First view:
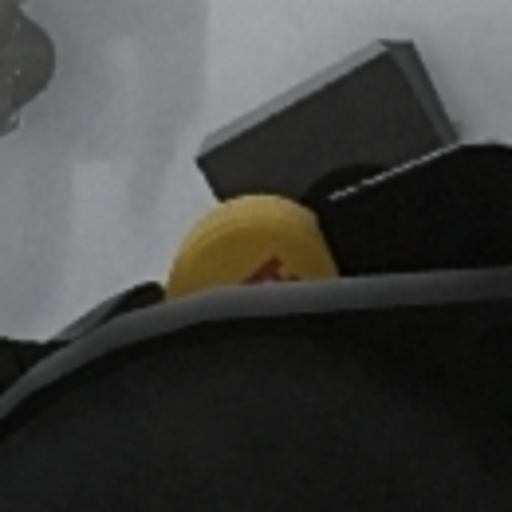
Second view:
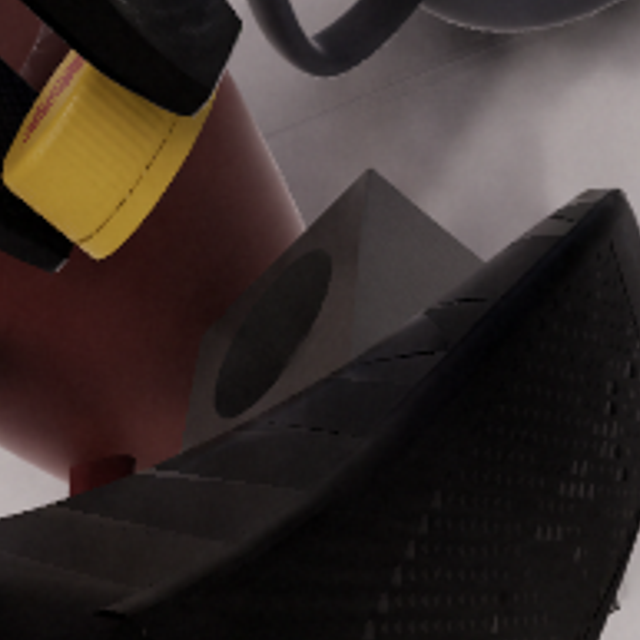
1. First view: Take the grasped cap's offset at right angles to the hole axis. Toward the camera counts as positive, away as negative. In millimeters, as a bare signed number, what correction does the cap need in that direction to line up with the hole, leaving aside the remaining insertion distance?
-5
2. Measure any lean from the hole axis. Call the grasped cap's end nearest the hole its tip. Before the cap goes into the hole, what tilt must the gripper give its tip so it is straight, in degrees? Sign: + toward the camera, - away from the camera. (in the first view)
+2°
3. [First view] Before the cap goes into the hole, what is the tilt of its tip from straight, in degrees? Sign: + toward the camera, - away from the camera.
-2°
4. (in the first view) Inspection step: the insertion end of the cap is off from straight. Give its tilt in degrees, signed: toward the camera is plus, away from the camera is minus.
-2°
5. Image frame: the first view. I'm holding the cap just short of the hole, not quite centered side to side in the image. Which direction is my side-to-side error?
Leftward.
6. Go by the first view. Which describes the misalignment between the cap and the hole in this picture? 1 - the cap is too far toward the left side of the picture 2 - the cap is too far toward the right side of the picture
1
